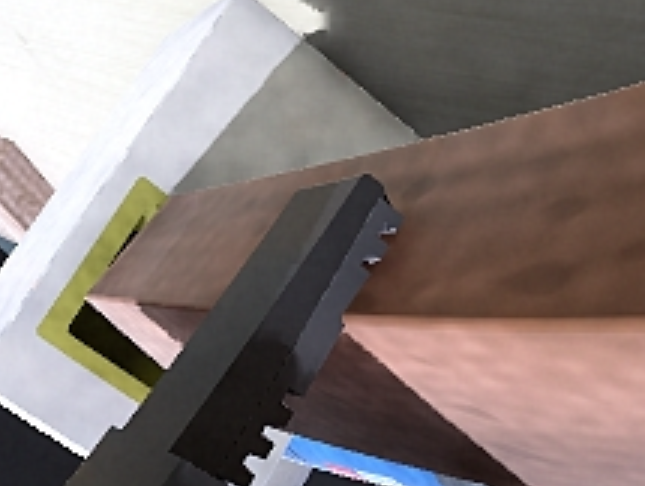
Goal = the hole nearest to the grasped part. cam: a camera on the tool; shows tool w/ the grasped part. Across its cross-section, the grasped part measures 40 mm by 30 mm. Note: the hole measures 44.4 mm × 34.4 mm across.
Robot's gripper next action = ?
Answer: Twist the grasped part 7 deg anticlockwise, as seen from its rear end. Shift the grasped part 4.1 mm toward the bottom of the picture. Then push it straight in.
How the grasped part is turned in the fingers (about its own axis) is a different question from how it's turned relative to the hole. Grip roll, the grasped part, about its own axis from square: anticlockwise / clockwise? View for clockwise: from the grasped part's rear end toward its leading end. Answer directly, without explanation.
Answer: clockwise
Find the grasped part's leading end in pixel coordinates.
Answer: (192, 304)
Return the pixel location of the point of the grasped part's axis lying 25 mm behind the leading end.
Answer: (239, 308)
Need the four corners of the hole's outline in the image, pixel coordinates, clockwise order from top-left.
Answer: (149, 203), (298, 311), (226, 436), (65, 331)
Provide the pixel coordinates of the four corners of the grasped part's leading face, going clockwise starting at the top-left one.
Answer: (169, 194), (293, 310), (215, 412), (82, 296)
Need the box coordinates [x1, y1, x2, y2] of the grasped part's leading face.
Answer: [82, 194, 293, 412]
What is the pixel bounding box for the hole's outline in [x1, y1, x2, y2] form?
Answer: [65, 203, 298, 436]
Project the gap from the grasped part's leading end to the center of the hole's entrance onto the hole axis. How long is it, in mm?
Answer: 3.3 mm
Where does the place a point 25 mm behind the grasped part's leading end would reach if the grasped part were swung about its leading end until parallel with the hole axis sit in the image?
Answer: (241, 305)
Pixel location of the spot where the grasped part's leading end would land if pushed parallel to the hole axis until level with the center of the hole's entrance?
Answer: (186, 304)
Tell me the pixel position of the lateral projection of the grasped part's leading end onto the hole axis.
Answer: (193, 323)
